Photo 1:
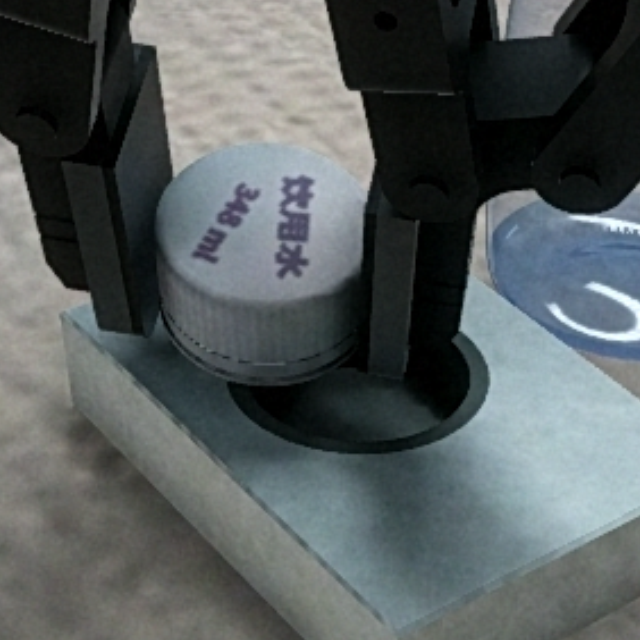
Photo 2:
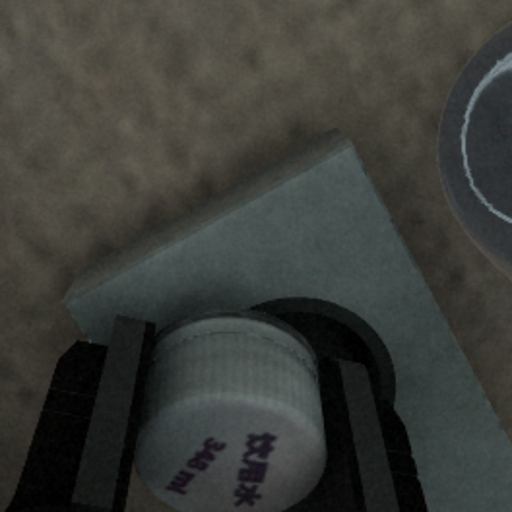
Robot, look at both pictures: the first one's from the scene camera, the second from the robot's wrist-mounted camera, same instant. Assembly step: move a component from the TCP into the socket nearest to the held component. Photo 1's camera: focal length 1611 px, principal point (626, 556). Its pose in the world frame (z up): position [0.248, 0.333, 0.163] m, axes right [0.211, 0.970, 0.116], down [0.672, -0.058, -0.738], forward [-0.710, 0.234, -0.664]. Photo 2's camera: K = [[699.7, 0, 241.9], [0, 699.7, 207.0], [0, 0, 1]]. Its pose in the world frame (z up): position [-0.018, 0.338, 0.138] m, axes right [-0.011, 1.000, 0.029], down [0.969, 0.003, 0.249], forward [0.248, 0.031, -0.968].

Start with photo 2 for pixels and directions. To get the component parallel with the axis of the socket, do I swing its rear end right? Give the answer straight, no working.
yes

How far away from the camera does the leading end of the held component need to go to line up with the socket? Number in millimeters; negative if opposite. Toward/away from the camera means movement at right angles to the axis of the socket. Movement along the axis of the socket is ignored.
9.6

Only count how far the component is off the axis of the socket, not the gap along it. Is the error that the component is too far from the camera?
No

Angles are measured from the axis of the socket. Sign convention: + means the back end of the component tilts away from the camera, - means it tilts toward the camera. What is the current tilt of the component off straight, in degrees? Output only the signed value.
+18

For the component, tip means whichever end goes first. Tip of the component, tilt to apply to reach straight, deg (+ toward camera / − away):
-18°
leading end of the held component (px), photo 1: (268, 300)
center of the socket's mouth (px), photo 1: (359, 372)
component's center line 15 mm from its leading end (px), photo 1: (264, 233)
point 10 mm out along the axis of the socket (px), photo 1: (360, 316)
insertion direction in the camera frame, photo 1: [-0.12, 0.74, 0.66]
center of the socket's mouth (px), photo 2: (294, 392)
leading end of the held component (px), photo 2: (229, 374)
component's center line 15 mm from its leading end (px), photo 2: (227, 444)
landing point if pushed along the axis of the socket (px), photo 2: (229, 354)
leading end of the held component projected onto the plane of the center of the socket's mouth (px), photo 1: (270, 343)
